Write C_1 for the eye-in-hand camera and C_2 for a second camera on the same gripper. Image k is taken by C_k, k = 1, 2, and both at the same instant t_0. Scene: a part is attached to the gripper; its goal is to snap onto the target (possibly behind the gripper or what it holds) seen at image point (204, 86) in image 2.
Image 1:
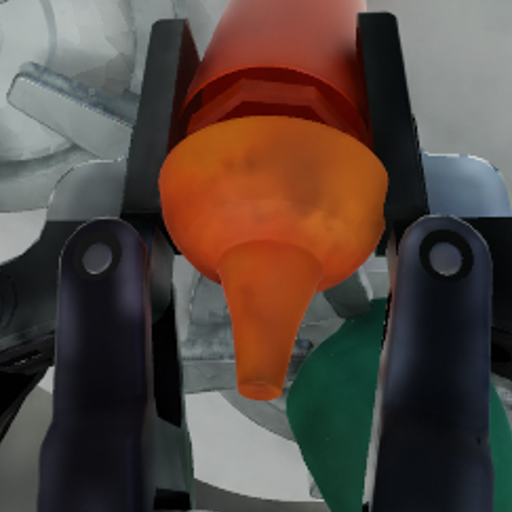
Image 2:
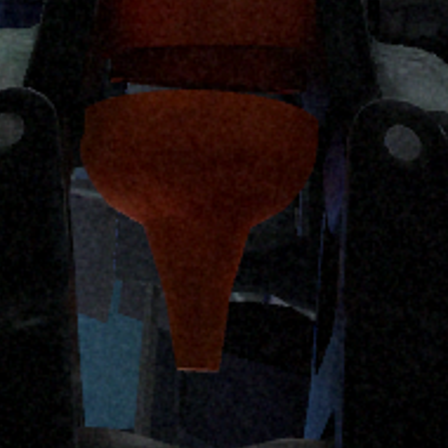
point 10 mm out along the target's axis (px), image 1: (268, 210)
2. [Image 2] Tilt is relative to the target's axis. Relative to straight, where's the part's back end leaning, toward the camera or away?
It's leaning toward the camera.
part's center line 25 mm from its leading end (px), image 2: (188, 330)
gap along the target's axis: 5.4 mm
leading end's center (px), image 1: (273, 192)
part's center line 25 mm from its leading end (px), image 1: (271, 357)
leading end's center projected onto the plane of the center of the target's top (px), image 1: (274, 171)
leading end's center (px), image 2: (198, 125)
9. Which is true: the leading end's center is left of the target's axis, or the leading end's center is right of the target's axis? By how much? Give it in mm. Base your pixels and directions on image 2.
left, 0.6 mm
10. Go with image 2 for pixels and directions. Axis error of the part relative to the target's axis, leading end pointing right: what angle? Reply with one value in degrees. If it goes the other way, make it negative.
-1
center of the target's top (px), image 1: (270, 170)
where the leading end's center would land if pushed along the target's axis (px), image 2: (200, 85)
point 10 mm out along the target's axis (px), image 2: (200, 160)
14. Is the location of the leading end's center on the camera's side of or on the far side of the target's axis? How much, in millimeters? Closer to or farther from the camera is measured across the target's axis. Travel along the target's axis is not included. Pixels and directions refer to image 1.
far side, 0.2 mm
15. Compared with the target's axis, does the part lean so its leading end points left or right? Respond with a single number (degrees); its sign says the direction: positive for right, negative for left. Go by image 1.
-1
